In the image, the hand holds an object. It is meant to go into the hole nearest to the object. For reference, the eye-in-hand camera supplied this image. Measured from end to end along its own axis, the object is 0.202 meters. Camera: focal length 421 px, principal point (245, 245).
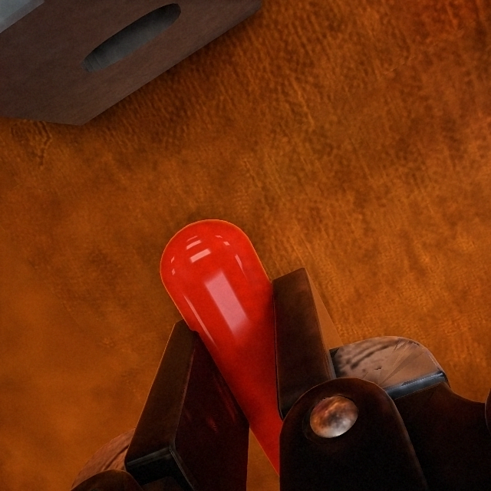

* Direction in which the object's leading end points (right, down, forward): [-0.45, -0.87, -0.21]
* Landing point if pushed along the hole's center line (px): (87, 69)
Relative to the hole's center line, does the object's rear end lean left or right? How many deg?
4.1 deg left
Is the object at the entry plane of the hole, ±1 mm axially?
No
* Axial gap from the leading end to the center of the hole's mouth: 31.2 mm
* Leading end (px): (187, 225)
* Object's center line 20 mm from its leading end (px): (237, 317)
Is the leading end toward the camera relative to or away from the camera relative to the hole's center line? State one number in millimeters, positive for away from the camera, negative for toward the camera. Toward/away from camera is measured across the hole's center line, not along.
1.7
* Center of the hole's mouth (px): (131, 39)
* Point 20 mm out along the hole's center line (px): (196, 146)
